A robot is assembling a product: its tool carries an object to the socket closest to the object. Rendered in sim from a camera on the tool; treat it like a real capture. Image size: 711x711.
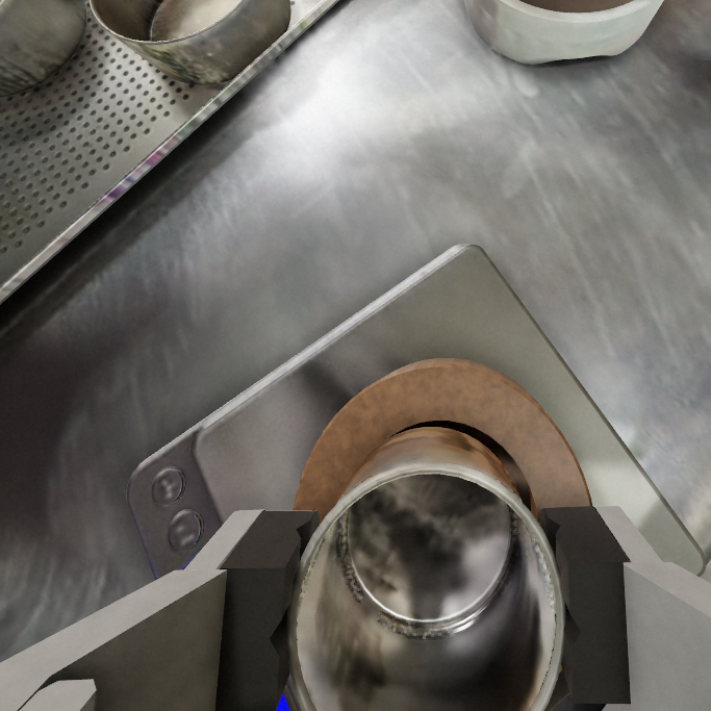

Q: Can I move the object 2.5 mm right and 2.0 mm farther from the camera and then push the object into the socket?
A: Not yet. Swing the object's rear end 6.7° left and 4.8° closer to the camera, pivoting on its leading end. Then make that move, and push it straight in.

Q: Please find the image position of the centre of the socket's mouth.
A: [440, 529]

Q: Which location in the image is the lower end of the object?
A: [429, 523]

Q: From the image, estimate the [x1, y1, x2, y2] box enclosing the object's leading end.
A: [337, 424, 520, 631]

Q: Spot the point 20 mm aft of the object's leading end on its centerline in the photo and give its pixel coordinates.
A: [428, 598]

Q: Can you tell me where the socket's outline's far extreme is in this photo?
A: [416, 651]

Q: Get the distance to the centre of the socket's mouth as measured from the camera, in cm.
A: 11.1 cm

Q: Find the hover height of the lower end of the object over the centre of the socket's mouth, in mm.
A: 3.4 mm

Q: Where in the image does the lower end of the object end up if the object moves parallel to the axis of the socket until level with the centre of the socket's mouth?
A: [431, 515]

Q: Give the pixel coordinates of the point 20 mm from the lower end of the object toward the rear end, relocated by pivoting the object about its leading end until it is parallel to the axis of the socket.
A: [416, 583]

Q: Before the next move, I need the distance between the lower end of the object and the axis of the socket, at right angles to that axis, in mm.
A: 3.2 mm
